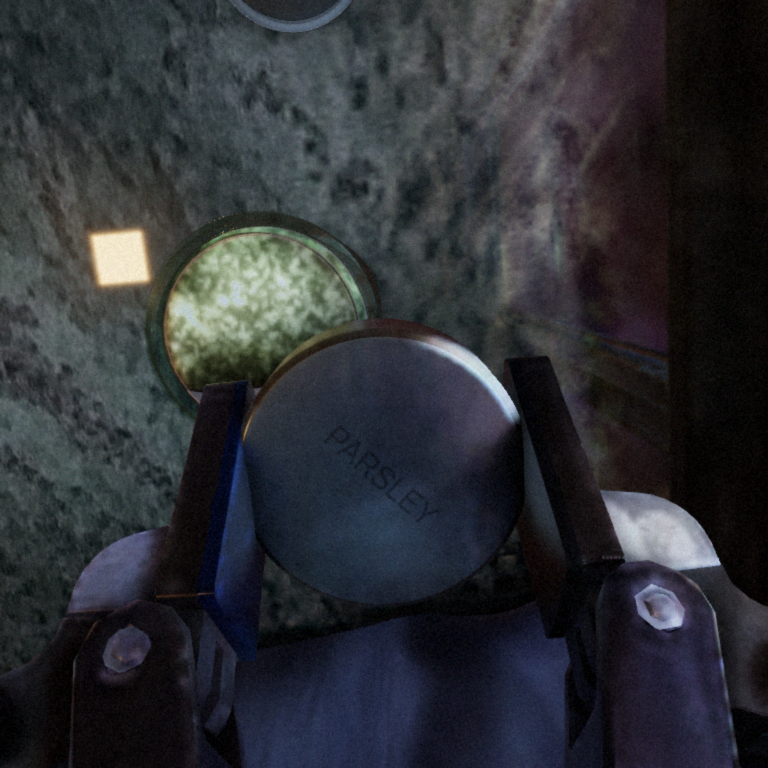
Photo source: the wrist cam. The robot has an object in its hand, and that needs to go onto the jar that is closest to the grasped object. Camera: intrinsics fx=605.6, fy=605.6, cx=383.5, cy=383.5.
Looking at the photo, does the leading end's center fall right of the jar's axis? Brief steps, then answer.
Leading end at (381, 448), jar at (257, 336)
Gap along the axis ≈ 6.2 mm
Pushed straight on, it lands at (381, 438)
Its miss has a component of 122.6 px right
Scale that way ≈ 5.65 px/mm
Offset = 122.6 / 5.65 = 21.7 mm
Answer: Yes
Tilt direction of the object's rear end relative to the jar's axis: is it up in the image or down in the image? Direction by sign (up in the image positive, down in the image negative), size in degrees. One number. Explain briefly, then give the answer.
Leading end at (381, 448)
10 mm back along its center line: (382, 469)
If it were straight, that would be at (382, 467)
The difference has a component of 1.5 px down in the image
At about 6.21 px/mm, that's 1.5 / 6.21 = 0.2 mm
Its rear end leans asin(0.2 / 10) = 1° that way, so its leading end points up in the image
Answer: -1
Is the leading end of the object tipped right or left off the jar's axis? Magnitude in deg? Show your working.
Leading end at (381, 448)
10 mm back along its center line: (382, 469)
If it were straight, that would be at (382, 467)
The difference has a component of 0.3 px right
At about 6.49 px/mm, that's 0.3 / 6.49 = 0.0 mm
Its rear end leans asin(0.0 / 10) = 0° that way
Answer: 0°
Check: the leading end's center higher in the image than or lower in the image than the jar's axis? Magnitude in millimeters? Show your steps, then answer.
Leading end at (381, 448), jar at (257, 336)
Gap along the axis ≈ 6.2 mm
Pushed straight on, it lands at (381, 438)
Its miss has a component of 102.2 px down in the image
Scale that way ≈ 5.54 px/mm
Offset = 102.2 / 5.54 = 18.4 mm
Answer: Lower, 18.4 mm
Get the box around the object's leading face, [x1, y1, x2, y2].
[250, 317, 512, 568]
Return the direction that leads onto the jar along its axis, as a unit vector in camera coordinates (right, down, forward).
[-0.01, -0.19, 0.98]
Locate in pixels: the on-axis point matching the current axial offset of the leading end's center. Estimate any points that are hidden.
(249, 340)
